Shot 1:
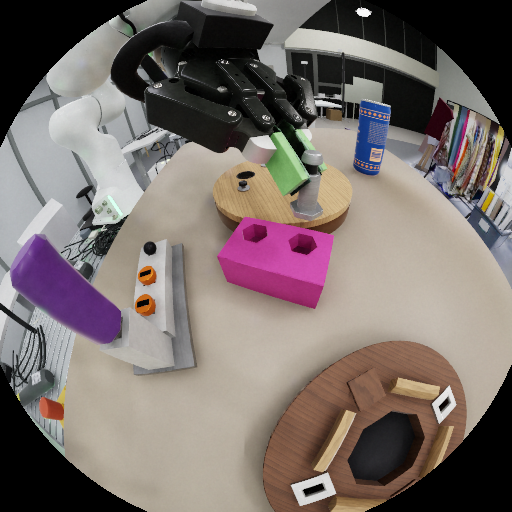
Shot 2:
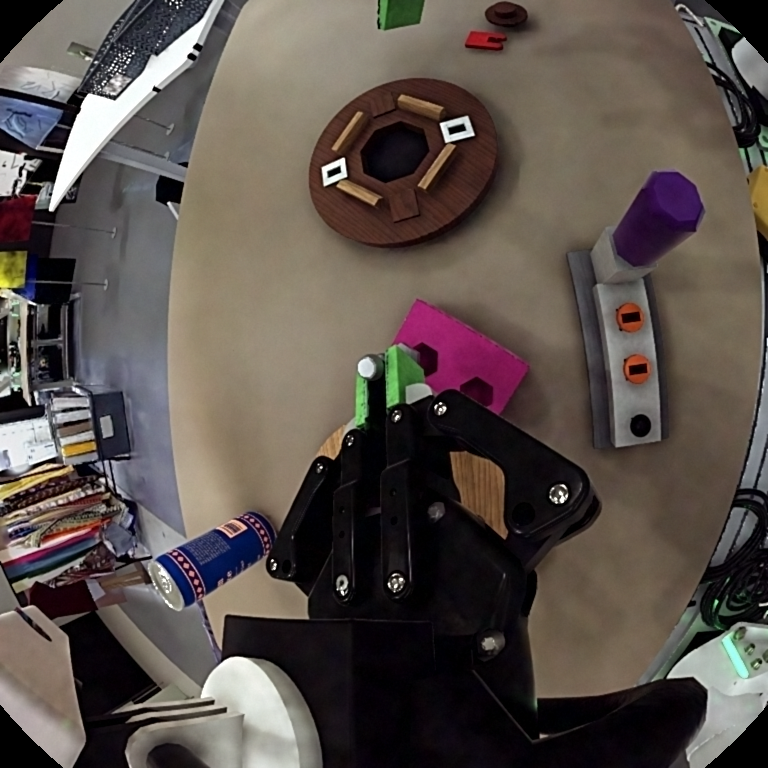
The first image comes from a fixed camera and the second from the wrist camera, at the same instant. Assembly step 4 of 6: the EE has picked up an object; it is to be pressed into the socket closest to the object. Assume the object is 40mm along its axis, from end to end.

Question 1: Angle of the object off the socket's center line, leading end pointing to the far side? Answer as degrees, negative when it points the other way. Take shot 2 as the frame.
-4

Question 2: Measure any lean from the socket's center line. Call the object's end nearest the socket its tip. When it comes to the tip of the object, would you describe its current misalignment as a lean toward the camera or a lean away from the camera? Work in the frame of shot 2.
Toward

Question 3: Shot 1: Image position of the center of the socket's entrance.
(302, 243)

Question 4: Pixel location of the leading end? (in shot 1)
(305, 211)

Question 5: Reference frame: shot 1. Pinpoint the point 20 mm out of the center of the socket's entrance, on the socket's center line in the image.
(304, 223)

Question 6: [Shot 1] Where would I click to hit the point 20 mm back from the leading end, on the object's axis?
(309, 184)

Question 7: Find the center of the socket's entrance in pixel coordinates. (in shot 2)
(421, 360)

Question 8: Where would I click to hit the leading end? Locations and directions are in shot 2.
(404, 362)

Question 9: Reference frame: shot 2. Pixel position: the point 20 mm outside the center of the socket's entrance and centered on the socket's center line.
(410, 362)

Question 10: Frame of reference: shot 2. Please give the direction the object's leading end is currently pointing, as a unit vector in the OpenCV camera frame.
[0.46, -0.11, 0.88]

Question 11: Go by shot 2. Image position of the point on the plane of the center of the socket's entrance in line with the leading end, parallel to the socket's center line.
(421, 360)

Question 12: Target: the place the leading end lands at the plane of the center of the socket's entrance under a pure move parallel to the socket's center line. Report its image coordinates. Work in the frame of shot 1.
(302, 243)

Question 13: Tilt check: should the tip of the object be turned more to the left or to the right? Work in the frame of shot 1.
right

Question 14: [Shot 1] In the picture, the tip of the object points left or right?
left
